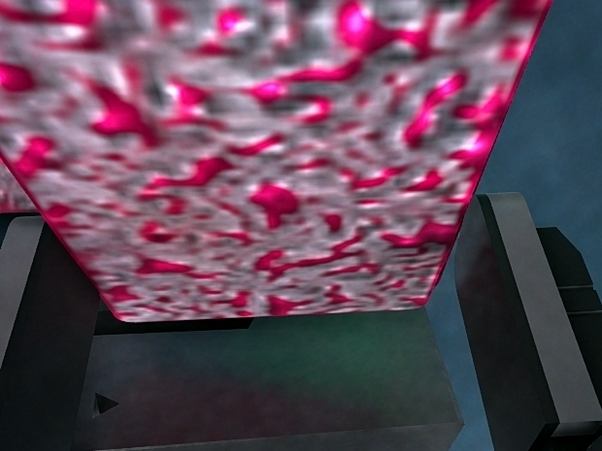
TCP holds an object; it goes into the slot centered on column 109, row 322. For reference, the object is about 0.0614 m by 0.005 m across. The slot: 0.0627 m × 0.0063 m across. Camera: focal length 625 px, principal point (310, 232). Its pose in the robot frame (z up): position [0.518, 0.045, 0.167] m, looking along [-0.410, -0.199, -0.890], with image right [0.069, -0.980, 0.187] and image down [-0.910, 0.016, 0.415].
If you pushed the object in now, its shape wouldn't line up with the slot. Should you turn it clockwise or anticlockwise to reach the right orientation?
Turn it anticlockwise.
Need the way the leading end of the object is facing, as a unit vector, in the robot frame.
[-0.80, -0.17, -0.57]
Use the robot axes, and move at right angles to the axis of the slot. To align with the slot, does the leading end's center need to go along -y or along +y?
+y
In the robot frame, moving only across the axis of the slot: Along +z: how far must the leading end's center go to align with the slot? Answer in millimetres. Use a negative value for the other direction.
-7.2
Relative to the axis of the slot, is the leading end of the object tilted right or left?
Right
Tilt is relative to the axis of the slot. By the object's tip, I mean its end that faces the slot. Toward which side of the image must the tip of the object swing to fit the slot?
Left
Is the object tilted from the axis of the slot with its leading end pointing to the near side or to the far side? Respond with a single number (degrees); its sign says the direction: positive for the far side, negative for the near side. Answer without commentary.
+15
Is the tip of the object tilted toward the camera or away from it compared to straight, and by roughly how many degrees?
Away from the camera, 15°
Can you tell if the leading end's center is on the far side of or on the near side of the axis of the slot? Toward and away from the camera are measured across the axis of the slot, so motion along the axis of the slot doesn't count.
Near side
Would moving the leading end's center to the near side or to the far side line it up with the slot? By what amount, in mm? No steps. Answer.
Far side, 7.0 mm
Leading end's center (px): (281, 306)
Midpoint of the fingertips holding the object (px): (273, 248)
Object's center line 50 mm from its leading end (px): (263, 153)
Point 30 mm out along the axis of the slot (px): (93, 219)
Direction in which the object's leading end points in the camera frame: [0.01, 0.49, 0.87]
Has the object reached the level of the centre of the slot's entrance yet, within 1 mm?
No
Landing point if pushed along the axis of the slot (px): (275, 345)
